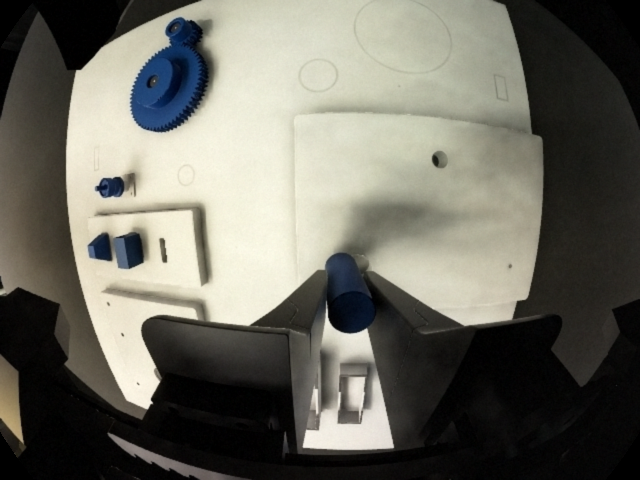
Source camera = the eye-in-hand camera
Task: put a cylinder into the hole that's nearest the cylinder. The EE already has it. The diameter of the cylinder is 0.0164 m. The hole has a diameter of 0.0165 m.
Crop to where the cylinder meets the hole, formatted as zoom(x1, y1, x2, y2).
zoom(300, 210, 400, 310)
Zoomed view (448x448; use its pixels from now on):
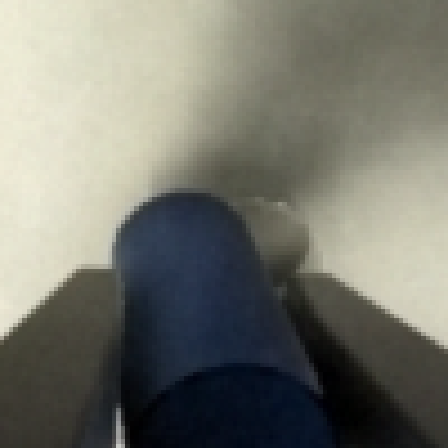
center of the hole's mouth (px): [251, 268]
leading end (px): [182, 258]
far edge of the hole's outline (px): [254, 335]
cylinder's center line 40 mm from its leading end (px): [221, 413]
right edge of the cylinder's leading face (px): [253, 251]
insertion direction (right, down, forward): [0.09, -0.21, 0.97]
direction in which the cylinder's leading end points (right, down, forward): [0.00, -0.21, 0.98]
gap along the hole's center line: 3.2 mm
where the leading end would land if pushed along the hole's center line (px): [183, 250]
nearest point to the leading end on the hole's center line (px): [252, 277]
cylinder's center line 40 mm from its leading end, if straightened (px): [178, 411]

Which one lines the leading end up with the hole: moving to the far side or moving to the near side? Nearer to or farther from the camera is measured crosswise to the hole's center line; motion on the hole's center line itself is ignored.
far side

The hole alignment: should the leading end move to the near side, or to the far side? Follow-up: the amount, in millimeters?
far side, 2.9 mm

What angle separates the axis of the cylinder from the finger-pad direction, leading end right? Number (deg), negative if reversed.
-1

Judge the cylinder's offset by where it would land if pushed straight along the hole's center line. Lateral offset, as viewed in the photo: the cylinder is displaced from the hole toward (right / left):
Left

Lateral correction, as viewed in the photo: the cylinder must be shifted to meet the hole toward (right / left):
Right

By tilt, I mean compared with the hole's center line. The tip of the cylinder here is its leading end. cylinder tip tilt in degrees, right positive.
-5

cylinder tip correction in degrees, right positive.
5
